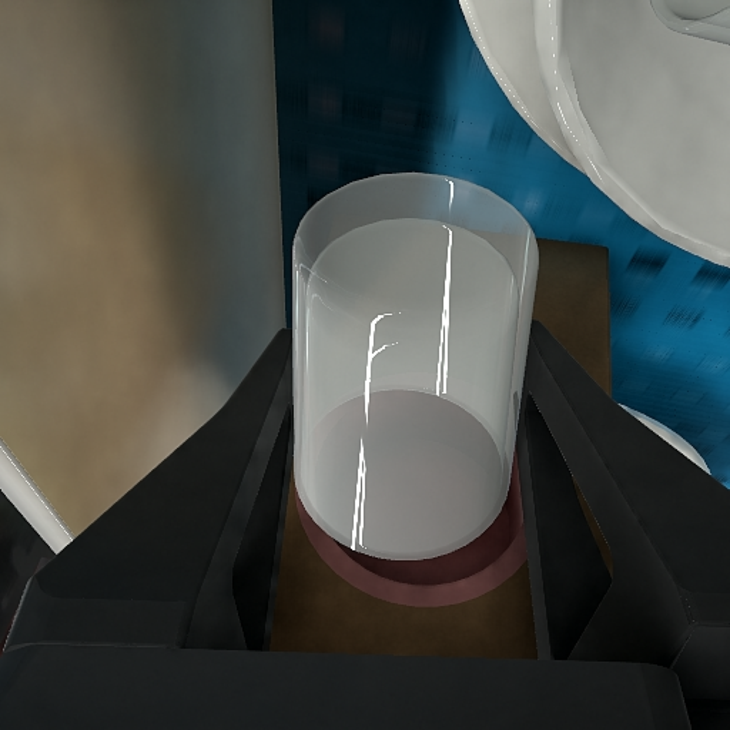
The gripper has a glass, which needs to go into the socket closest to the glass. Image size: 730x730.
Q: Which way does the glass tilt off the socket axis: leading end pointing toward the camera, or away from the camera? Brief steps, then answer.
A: If it were straight, the glass would be seen about 26° from end-on
It's seen about 36° from end-on
Its back end leans 36 - 26 = 10° away from the camera, so its leading end points toward the camera
Final answer: toward
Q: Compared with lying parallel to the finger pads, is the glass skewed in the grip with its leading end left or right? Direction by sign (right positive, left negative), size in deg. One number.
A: 1
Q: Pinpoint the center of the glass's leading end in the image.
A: (401, 465)
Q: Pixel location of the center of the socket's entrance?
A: (421, 478)
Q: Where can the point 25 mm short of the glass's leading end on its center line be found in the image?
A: (406, 390)
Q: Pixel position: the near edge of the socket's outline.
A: (410, 584)
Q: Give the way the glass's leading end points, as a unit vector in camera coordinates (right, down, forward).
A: [0.00, 0.69, 0.72]
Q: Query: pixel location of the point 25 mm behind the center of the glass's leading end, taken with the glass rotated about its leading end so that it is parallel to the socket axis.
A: (405, 409)
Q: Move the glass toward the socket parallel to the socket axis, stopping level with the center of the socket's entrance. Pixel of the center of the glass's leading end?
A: (400, 475)
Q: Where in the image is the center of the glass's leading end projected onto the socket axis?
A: (422, 468)
